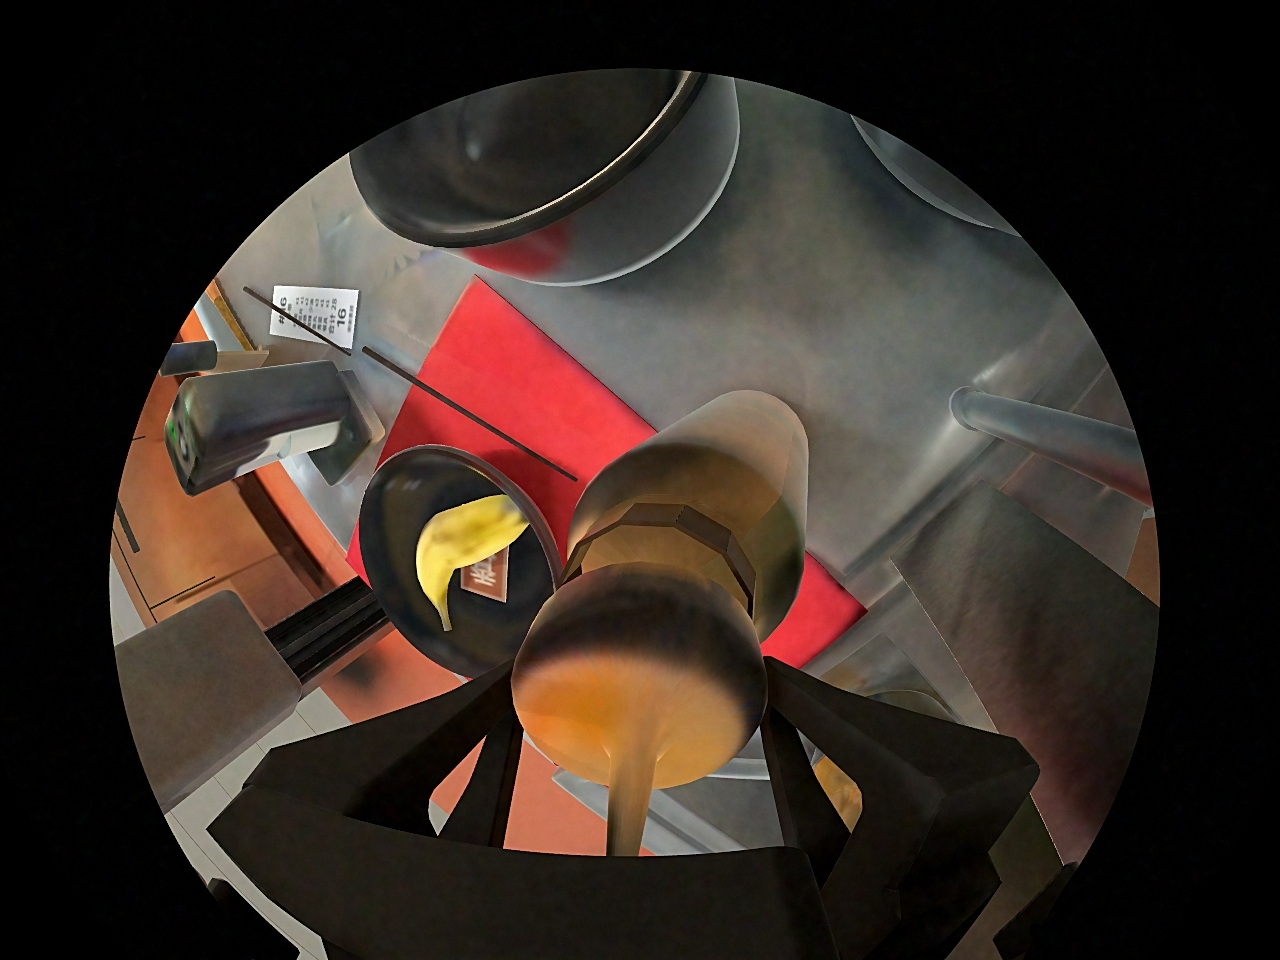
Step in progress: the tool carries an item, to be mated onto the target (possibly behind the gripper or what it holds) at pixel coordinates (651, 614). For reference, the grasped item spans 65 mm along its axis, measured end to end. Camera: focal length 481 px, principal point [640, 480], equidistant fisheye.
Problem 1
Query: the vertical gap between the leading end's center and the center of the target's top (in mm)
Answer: 10.1 mm

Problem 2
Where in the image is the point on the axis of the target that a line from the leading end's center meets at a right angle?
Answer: [642, 634]

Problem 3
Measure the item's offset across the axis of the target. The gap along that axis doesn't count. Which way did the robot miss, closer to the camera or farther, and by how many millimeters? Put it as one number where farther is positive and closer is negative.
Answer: +9.5 mm

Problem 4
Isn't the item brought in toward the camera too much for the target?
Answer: No

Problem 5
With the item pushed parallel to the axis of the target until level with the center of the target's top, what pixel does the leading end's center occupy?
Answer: [653, 646]

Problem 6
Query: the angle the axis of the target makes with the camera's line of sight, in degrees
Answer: 33°

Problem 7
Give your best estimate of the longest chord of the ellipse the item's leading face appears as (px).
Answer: 232 px

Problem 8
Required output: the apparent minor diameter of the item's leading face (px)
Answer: 183 px

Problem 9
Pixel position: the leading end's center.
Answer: [643, 666]

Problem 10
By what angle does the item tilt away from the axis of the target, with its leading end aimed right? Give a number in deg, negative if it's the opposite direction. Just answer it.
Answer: -14

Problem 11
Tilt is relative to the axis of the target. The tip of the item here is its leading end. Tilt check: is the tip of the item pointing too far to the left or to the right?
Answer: left
